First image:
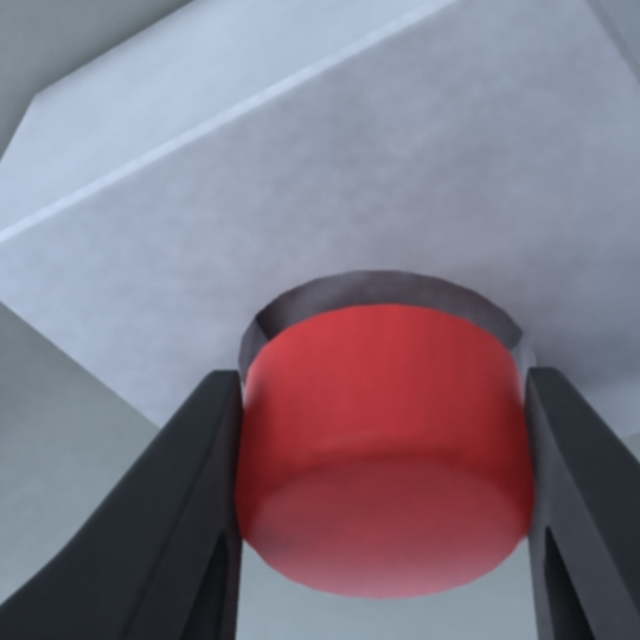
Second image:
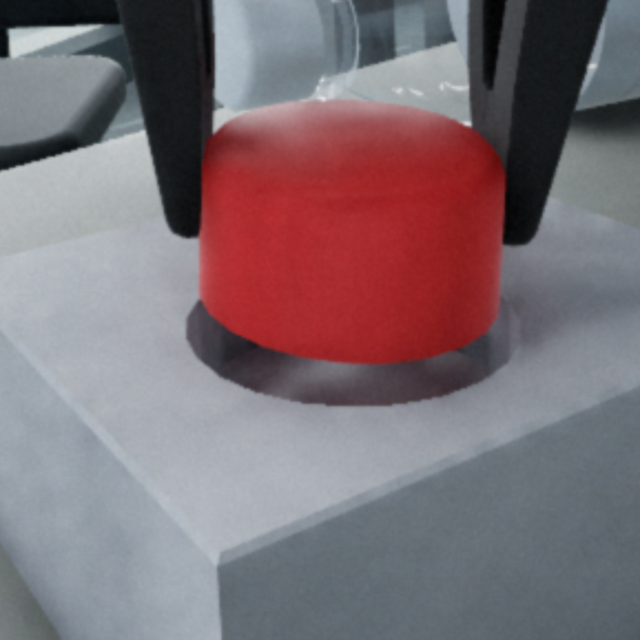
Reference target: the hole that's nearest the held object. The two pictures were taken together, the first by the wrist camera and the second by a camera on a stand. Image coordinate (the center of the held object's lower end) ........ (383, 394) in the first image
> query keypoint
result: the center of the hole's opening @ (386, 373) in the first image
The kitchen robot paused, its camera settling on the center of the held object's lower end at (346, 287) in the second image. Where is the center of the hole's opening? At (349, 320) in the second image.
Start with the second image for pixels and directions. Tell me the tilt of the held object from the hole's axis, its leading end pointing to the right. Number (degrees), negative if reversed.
-4
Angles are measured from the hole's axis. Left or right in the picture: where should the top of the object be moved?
Left
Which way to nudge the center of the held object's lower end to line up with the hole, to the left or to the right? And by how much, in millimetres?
Right, 0.2 mm
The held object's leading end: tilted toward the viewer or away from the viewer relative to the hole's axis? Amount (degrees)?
Away, 1°
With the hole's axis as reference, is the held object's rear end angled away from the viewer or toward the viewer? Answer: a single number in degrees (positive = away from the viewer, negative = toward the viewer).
-1
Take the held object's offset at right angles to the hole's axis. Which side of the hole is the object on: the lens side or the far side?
the far side
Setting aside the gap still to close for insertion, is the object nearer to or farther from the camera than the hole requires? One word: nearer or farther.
farther
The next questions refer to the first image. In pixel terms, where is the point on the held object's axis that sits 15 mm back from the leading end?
(385, 524)
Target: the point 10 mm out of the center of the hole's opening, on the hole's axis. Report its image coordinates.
(382, 451)
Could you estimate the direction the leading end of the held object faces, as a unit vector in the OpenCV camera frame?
[-0.01, -0.61, 0.79]
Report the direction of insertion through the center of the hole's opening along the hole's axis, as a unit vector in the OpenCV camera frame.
[0.05, -0.59, 0.81]
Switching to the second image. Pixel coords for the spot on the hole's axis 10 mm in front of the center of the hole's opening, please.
(345, 226)
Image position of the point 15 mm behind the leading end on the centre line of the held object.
(349, 147)
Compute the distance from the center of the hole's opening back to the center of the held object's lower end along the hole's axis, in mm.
3.3 mm
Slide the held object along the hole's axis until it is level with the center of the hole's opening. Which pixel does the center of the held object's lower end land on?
(347, 317)
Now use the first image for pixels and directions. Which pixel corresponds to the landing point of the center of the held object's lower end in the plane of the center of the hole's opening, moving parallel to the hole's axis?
(384, 369)
